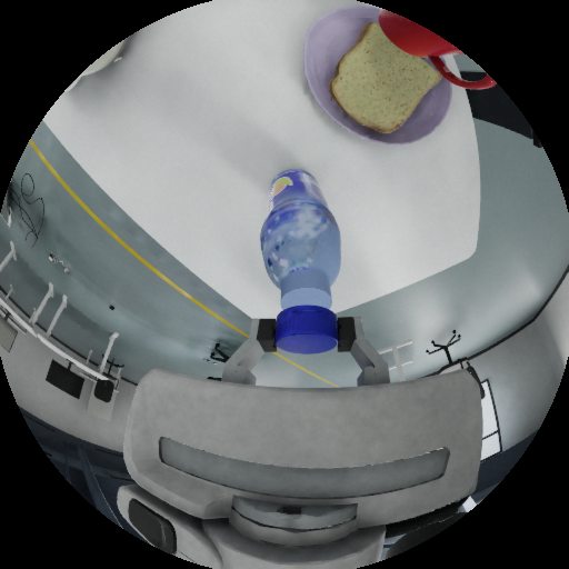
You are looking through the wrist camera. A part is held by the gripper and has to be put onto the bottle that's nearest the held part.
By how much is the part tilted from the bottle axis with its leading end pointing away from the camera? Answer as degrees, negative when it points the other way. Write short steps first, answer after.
If it were straight, the part would be seen about 58° from end-on
It's seen about 63° from end-on
Its rear end leans 63 - 58 = 5° further from the camera, so its leading end points nearer to the camera
Final answer: -5
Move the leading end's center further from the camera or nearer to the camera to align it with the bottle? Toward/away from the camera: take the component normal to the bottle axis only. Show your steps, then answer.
Leading end at (306, 320), bottle at (306, 304)
Gap along the axis ≈ 8.1 mm
Pushed straight on, it lands at (306, 310)
Its miss has a component of 5.7 px further from the camera
Scale that way ≈ 0.86 px/mm
Offset = 5.7 / 0.86 = 6.6 mm
Final answer: nearer
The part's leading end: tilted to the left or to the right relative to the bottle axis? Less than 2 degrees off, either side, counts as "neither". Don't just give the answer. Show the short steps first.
Leading end at (306, 320)
10 mm back along its center line: (306, 334)
If it were straight, that would be at (307, 333)
The difference has a component of 1.0 px to the left
At about 1.56 px/mm, that's 1.0 / 1.56 = 0.6 mm
Its rear end leans asin(0.6 / 10) = 3° that way, so its leading end points to the right
Final answer: right
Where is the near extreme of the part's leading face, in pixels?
(305, 304)
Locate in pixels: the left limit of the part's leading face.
(276, 320)
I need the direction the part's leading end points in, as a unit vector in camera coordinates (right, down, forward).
[0.06, -0.80, 0.60]
